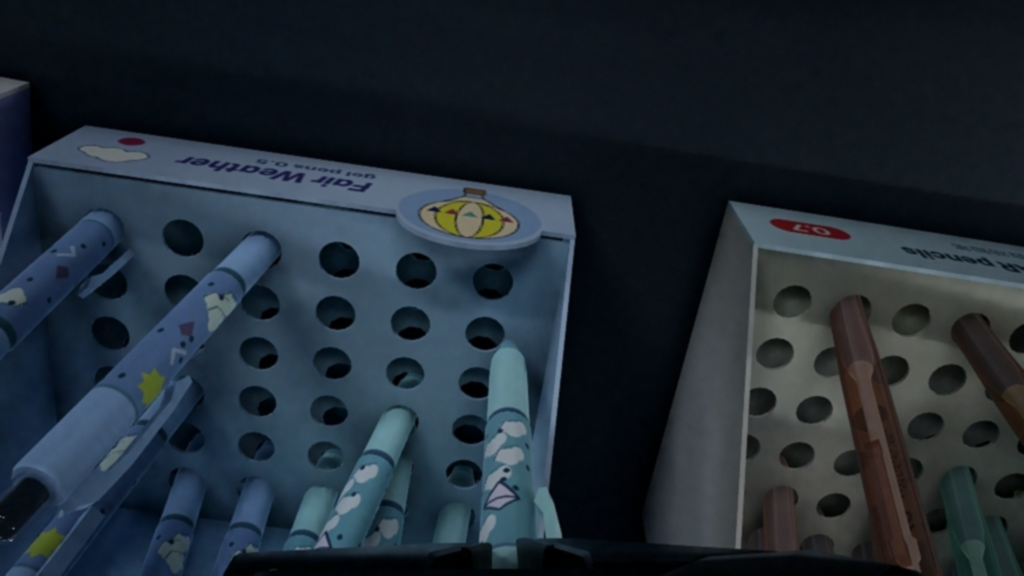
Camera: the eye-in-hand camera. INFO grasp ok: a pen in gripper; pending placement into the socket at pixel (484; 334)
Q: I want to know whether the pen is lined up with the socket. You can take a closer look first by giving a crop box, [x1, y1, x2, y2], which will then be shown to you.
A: [430, 260, 590, 420]
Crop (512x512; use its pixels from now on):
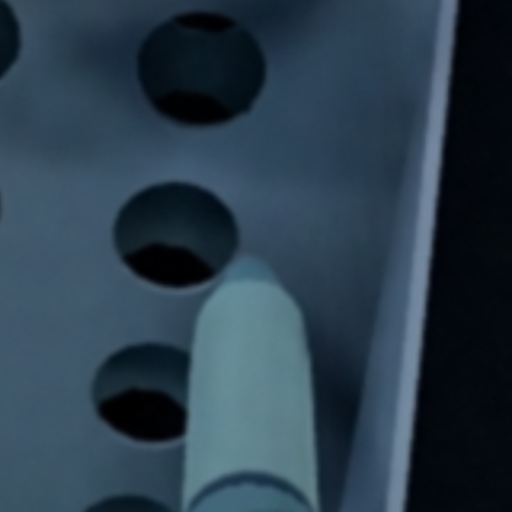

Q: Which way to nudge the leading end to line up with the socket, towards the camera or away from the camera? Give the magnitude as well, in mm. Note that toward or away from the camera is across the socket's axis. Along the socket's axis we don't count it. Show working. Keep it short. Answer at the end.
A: Leading end at (250, 264), socket at (175, 238)
Gap along the axis ≈ 1.7 mm
Pushed straight in, it lands at (250, 256)
Its miss has a component of 15.4 px away from the camera
Scale that way ≈ 9.54 px/mm
Offset = 15.4 / 9.54 = 1.6 mm
=> 1.6 mm towards

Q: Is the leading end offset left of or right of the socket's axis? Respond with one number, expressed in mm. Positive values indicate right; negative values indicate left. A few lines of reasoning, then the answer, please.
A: Leading end at (250, 264), socket at (175, 238)
Gap along the axis ≈ 1.7 mm
Pushed straight in, it lands at (250, 256)
Its miss has a component of 75.1 px right
Scale that way ≈ 10.83 px/mm
Offset = 75.1 / 10.83 = 6.9 mm
=> 6.9

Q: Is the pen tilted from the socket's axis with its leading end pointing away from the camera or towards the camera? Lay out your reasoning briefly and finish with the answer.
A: Leading end at (250, 264)
30 mm back along its center line: (250, 412)
If it were straight, that would be at (248, 440)
The difference has a component of 27.6 px towards the camera
At about 10.42 px/mm, that's 27.6 / 10.42 = 2.6 mm
Its tail end leans asin(2.6 / 30) = 5° that way, so its leading end points away from the camera
=> Away
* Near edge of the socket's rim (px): (177, 181)
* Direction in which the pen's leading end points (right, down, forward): [-0.01, -0.34, 0.94]
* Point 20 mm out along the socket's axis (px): (168, 348)
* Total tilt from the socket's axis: 5°
